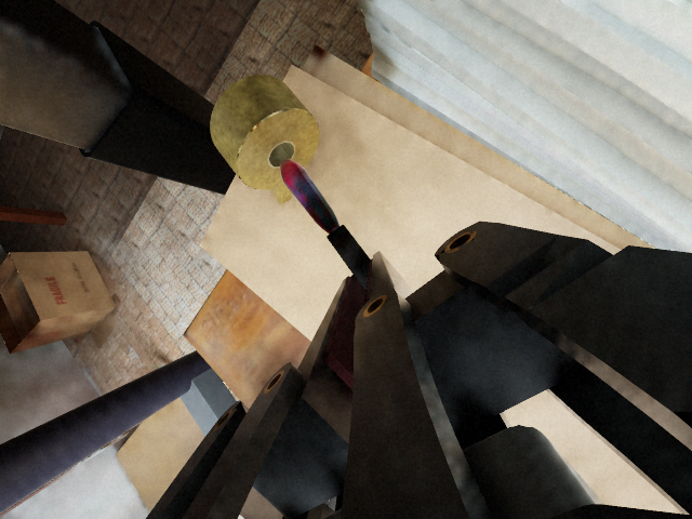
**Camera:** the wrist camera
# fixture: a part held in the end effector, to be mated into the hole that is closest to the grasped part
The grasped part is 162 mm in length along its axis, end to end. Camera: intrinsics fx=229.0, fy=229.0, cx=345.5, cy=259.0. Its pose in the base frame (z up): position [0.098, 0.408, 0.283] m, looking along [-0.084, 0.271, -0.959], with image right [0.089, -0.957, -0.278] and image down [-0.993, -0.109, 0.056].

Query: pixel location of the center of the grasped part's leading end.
(286, 165)

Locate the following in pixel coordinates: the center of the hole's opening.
(281, 155)

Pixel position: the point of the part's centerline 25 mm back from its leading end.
(305, 190)

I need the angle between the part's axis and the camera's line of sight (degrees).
47

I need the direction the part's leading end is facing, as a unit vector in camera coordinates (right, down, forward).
[-0.56, -0.77, 0.30]

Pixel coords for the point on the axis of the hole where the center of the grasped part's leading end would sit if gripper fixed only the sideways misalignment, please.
(290, 165)

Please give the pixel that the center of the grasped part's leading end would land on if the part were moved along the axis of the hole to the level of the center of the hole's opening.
(278, 155)

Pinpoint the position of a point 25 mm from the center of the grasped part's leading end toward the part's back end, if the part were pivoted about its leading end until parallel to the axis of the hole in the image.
(308, 192)

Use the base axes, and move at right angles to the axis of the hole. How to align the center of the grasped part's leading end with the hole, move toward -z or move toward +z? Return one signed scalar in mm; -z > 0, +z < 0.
3.0

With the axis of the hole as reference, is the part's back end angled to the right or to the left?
Left

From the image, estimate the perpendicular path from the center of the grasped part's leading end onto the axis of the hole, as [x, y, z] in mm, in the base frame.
[1.0, -1.0, -3.0]

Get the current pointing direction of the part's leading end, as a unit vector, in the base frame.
[0.69, 0.70, -0.18]

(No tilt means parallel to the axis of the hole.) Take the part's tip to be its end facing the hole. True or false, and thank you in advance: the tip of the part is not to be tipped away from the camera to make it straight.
True

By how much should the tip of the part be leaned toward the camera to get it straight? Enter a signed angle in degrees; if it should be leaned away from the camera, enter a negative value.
10°

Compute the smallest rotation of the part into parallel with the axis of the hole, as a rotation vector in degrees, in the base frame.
[7, -7, 0]
